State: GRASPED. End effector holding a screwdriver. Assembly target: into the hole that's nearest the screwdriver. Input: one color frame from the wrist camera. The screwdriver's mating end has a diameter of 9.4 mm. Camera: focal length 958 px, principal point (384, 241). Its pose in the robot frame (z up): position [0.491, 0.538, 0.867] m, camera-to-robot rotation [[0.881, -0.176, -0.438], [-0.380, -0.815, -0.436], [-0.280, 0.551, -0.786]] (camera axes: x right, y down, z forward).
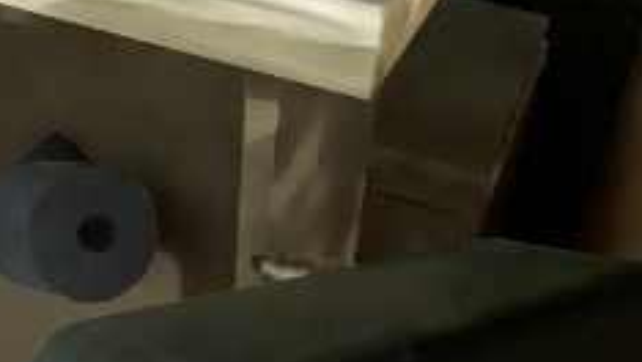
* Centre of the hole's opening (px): (96, 233)
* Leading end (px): (251, 259)
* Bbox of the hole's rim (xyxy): [77, 214, 114, 253]
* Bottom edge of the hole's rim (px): (92, 253)
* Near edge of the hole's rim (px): (77, 230)
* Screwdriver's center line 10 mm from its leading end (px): (275, 266)
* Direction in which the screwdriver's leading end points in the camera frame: [-0.66, -0.13, 0.74]
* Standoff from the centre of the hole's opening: 96.1 mm
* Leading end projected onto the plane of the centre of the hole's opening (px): (79, 230)
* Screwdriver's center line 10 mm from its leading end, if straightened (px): (276, 263)
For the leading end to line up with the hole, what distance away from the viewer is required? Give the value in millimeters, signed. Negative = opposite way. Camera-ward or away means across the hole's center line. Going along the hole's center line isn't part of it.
5.7
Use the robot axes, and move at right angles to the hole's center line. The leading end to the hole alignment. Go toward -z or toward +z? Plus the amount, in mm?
3.7 mm -z
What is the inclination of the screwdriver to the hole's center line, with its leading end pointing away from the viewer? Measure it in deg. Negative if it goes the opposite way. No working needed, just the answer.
0
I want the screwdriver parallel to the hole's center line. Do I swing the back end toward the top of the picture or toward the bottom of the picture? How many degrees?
3° up
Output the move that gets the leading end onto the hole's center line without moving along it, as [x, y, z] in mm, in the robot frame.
[1.8, -4.0, -3.7]
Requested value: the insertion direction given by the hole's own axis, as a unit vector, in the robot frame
[-0.90, 0.00, -0.44]
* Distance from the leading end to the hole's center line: 5.7 mm
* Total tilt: 3°
